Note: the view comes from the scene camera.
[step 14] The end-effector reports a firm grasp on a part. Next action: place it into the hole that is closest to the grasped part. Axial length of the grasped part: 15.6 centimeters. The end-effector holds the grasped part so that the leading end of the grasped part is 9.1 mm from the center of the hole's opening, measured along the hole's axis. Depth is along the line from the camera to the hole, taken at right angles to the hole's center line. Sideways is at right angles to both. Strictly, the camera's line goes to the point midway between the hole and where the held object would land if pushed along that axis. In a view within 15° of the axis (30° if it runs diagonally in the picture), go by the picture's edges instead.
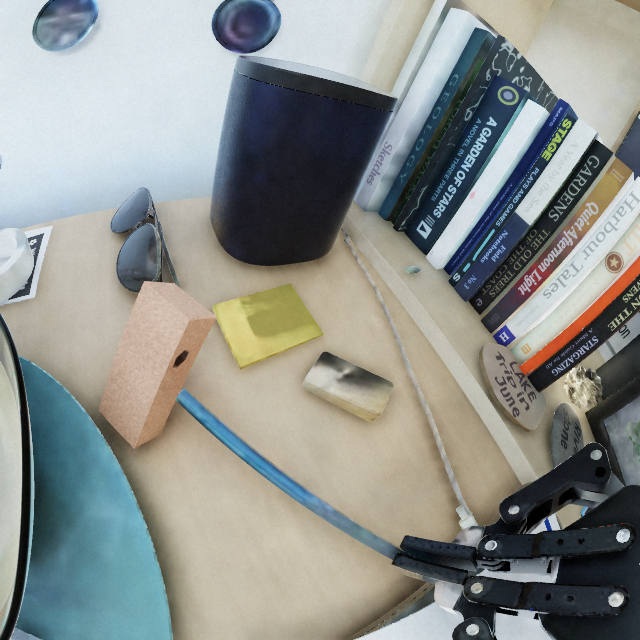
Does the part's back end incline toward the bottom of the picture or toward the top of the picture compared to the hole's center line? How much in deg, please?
3° down
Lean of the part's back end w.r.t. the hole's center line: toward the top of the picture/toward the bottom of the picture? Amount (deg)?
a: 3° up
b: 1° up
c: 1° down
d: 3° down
d
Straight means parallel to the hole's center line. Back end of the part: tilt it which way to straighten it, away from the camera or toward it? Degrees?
Toward the camera, 6°
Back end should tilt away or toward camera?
toward
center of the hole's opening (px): (181, 358)
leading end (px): (180, 393)
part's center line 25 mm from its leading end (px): (221, 431)
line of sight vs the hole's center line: 66°
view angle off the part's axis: 76°
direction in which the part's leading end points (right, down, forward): [-0.77, -0.63, 0.06]
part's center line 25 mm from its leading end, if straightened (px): (222, 428)
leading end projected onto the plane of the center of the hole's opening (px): (166, 381)
